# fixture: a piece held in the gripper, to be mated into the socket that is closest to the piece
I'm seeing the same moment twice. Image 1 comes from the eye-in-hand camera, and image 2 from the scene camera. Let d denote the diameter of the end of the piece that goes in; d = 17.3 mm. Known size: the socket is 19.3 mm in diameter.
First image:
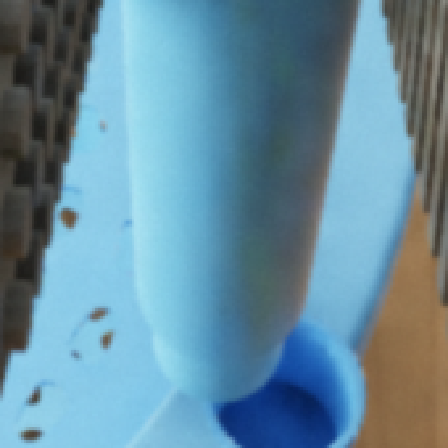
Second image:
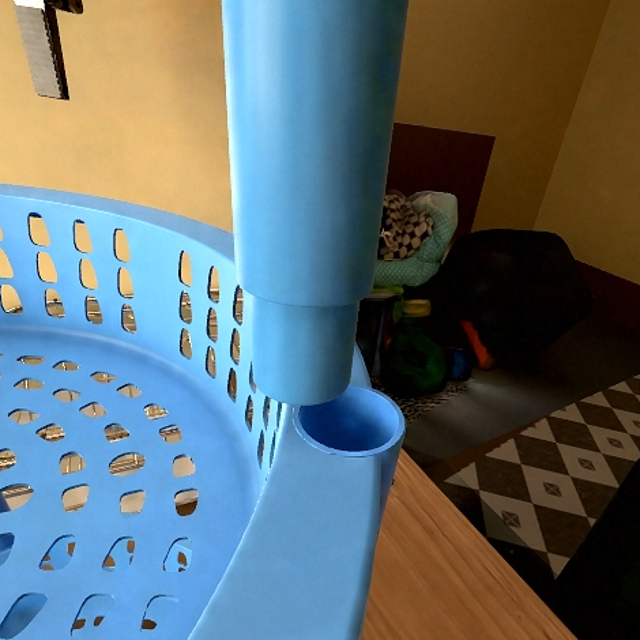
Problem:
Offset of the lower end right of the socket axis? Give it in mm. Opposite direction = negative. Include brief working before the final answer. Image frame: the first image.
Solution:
Lower end at (218, 339), socket at (283, 389)
Gap along the axis ≈ 9.4 mm
Pushed straight in, it lands at (217, 363)
Its miss has a component of 68.1 px left
Scale that way ≈ 7.27 px/mm
Offset = 68.1 / 7.27 = 9.4 mm
Answer: -9.4

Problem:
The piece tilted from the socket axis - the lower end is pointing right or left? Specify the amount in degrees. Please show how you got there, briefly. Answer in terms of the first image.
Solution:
Lower end at (218, 339)
50 mm back along its center line: (230, 152)
If it were straight, that would be at (224, 173)
The difference has a component of 4.0 px right
At about 9.5 px/mm, that's 4.0 / 9.5 = 0.4 mm
Its upper end leans asin(0.4 / 50) = 0° that way
Answer: 0 degrees

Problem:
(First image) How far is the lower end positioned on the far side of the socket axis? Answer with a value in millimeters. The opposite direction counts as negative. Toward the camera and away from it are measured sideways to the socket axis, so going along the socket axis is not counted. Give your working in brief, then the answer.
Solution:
The first image: lower end at (218, 339), socket at (283, 389)
The second image: lower end at (302, 378), socket at (349, 415)
Let g be the gap along the axis, d the offset away from the first image's camera, and s the offset to the right in the first image
s ≈ -9.4 mm
In the first image it looks 4.6 mm out along the axis: 0.3 g + 0.95 d + 0.07 s = 4.6
In the second image it looks 5.4 mm out along the axis: 0.77 g + 0.54 d + 0.34 s = 5.4
Solving: g = 9.4 mm, d = 2.6 mm
Answer: 2.6

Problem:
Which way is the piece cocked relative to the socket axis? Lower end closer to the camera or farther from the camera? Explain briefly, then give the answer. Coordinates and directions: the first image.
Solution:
If it were straight, the piece would be seen about 19° from end-on
It's seen about 22° from end-on
Its upper end leans 22 - 19 = 3° farther from the camera, so its lower end points closer to the camera
Answer: closer
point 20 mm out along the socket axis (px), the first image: (291, 338)
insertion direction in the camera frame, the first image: [-0.01, 0.61, 0.79]
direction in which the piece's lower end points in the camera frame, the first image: [-0.03, 0.65, 0.76]
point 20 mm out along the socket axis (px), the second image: (361, 326)
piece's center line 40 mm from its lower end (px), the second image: (312, 122)
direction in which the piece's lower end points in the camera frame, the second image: [-0.11, 0.86, 0.50]
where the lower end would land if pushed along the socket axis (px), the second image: (300, 418)
